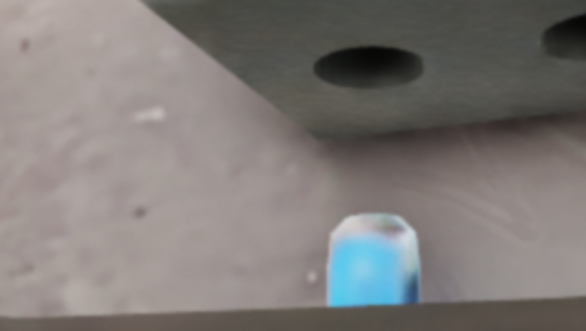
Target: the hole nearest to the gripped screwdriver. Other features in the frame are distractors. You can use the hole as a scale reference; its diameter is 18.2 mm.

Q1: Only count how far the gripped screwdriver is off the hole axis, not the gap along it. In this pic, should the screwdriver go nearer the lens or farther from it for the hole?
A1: Nearer

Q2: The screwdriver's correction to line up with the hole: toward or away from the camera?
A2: Toward
